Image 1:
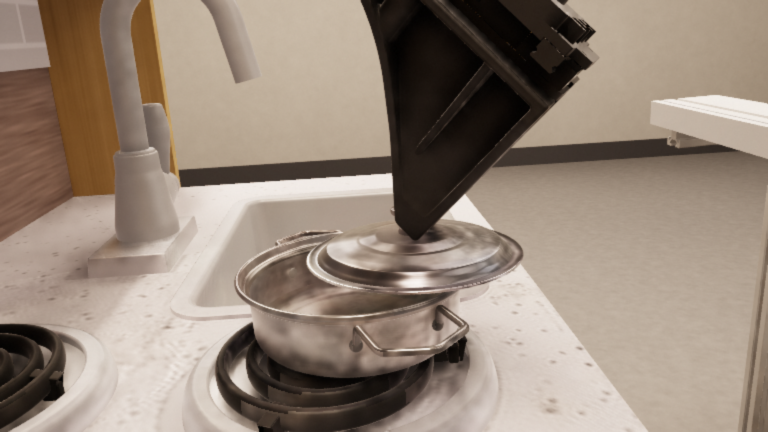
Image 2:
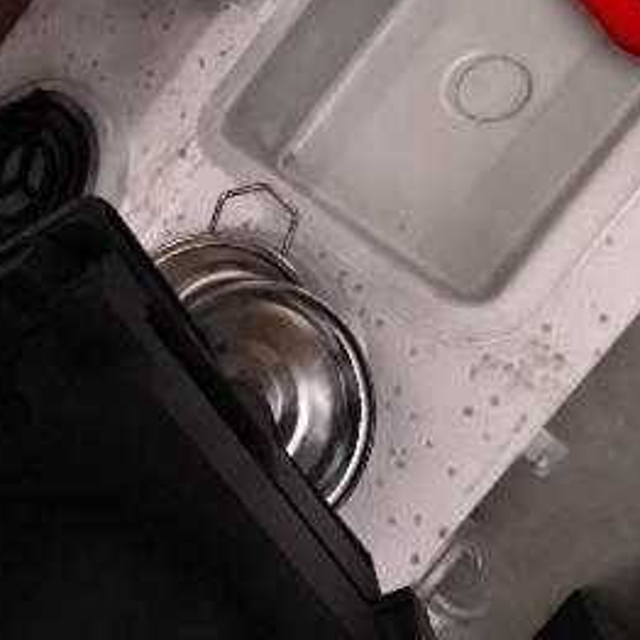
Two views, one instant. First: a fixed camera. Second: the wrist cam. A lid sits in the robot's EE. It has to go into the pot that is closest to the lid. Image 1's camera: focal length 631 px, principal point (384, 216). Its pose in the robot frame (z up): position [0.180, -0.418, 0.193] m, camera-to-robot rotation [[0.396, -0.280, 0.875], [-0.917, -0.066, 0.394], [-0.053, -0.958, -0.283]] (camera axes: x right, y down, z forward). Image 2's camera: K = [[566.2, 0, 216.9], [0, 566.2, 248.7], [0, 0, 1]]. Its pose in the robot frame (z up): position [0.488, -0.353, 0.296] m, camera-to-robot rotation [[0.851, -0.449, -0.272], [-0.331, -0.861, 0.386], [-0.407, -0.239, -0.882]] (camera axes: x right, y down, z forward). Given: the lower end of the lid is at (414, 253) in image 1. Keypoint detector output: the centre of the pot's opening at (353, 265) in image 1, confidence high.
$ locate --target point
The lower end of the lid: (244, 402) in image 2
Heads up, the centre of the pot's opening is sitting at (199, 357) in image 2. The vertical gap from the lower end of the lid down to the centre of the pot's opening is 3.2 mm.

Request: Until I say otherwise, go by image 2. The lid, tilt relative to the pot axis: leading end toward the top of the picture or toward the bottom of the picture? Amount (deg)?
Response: Down, 1°
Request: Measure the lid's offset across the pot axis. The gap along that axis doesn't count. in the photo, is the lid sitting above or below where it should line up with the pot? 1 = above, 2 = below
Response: 2
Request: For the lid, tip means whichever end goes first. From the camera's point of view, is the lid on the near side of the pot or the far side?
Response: The near side.
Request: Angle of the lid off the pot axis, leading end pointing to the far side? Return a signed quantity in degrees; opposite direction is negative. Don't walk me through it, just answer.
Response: 1
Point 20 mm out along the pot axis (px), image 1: (350, 220)
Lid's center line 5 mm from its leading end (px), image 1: (413, 242)
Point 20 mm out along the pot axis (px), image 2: (174, 353)
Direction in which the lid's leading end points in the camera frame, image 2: [0.39, 0.25, 0.88]
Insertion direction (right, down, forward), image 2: [0.41, 0.24, 0.88]
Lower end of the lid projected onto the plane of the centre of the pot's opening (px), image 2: (247, 402)
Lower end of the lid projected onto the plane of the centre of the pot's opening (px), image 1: (414, 261)
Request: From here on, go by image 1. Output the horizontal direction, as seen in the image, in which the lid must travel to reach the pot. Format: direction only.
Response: left
